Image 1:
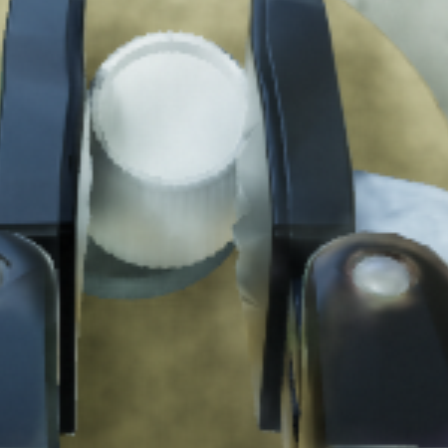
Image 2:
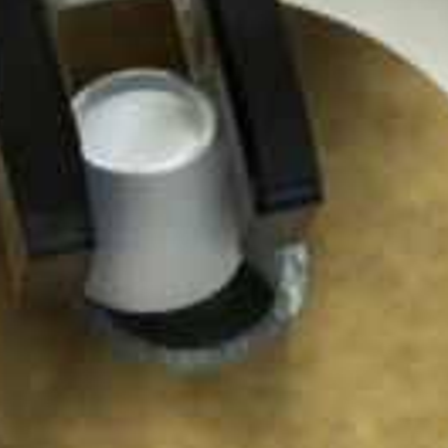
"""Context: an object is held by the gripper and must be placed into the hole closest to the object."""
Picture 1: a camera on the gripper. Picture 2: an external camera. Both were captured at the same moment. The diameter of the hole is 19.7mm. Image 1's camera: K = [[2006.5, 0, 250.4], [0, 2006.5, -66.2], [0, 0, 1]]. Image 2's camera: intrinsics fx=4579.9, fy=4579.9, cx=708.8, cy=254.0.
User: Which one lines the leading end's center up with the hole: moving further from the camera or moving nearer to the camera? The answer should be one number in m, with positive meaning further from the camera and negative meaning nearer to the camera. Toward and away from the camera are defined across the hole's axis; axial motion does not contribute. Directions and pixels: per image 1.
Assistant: 0.000
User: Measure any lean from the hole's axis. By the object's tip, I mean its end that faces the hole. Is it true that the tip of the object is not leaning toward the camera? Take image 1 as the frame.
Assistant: Yes
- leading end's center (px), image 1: (162,181)
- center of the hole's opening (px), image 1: (128,193)
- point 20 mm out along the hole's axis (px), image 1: (133,74)
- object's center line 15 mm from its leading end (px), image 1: (168,126)
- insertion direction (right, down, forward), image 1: [-0.07, 0.65, 0.76]
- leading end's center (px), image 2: (152,251)
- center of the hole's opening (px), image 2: (186,266)
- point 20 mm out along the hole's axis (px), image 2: (186,157)
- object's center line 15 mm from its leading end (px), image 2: (143,141)
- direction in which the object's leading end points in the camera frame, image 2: [-0.03, 0.71, 0.70]
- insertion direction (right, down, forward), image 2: [-0.10, 0.53, 0.84]
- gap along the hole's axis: 0.003 m
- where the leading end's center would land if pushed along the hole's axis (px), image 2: (152,268)
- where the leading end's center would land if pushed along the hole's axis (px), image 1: (161,199)
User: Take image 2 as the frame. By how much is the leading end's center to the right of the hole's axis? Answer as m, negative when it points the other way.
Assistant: -0.003
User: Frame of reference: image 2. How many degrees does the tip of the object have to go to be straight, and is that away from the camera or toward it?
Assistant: 13°, away from the camera
